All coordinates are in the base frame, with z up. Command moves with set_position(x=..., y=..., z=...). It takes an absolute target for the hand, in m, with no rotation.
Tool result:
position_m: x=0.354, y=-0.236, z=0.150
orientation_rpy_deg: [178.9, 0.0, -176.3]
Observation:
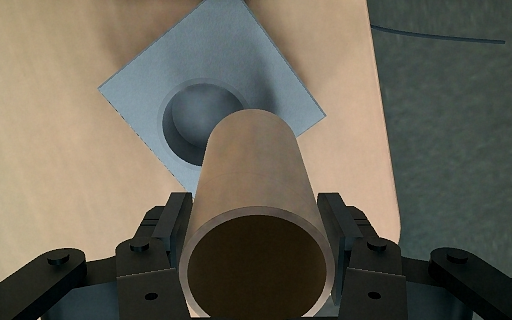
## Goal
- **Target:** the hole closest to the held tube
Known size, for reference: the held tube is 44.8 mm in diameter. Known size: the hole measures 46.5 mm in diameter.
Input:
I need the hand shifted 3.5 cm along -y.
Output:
set_position(x=0.354, y=-0.271, z=0.150)
